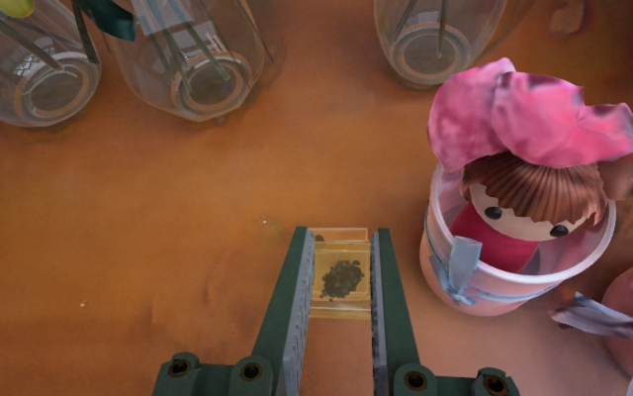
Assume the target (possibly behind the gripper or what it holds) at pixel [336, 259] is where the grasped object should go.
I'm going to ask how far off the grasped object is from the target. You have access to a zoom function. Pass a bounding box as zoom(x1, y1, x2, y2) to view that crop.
zoom(270, 130, 500, 360)
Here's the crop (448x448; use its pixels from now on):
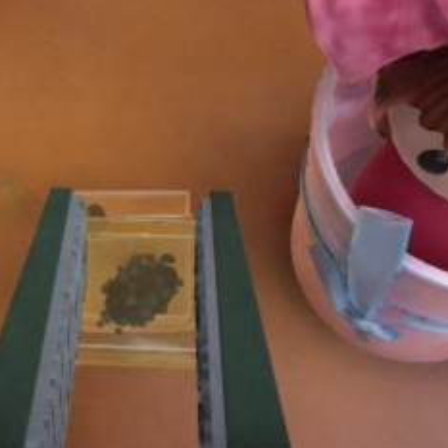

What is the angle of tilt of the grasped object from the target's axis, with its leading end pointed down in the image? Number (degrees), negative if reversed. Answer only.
1

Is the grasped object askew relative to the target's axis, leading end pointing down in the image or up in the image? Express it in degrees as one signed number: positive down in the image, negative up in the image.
1

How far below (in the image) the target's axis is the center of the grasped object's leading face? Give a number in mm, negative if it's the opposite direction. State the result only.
12

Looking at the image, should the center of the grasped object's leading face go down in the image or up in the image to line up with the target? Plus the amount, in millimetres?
up, 12 mm

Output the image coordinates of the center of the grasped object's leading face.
(140, 298)

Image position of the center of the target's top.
(129, 251)

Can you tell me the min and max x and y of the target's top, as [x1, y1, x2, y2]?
[65, 189, 190, 318]

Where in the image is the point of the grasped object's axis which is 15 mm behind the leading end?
(139, 282)

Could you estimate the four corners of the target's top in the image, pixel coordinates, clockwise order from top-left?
(72, 189), (190, 189), (190, 318), (65, 316)

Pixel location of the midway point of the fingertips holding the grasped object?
(140, 240)

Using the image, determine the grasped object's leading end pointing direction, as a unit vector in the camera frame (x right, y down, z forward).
[0.08, 0.42, 0.90]

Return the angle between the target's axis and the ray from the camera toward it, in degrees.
16°

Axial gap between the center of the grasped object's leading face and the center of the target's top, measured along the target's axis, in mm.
2 mm

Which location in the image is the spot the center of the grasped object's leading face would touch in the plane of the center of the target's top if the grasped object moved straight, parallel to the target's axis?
(141, 300)
